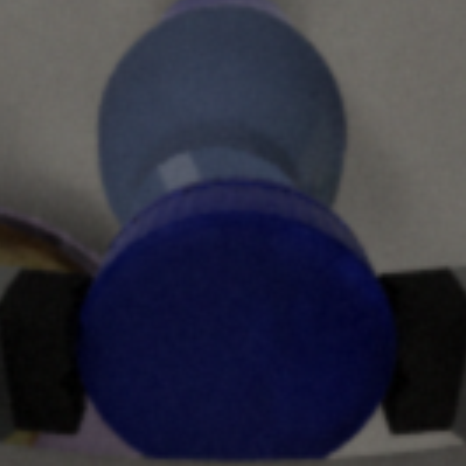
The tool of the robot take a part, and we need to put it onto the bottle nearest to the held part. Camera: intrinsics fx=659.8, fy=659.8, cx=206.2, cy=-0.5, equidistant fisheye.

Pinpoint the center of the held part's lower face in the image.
(235, 307)
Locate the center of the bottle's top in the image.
(220, 231)
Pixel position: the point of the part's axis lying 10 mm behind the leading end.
(235, 336)
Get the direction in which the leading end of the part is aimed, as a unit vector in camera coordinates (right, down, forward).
[0.04, 0.06, 1.00]
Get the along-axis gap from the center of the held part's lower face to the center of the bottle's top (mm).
32.0
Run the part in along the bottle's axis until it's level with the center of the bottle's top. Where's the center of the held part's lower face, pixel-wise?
(232, 222)
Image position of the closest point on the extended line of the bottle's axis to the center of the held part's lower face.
(219, 318)
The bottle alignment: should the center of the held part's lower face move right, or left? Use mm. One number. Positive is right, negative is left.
-2.3
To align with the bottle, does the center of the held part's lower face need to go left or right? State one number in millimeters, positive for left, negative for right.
2.3
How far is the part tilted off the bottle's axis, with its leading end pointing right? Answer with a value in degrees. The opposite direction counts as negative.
0.8
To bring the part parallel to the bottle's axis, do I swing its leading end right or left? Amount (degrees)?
0.8° left
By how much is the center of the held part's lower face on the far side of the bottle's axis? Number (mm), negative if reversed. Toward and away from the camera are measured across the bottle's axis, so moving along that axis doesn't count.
-1.9
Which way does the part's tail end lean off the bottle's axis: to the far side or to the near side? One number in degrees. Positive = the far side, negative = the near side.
-7.5
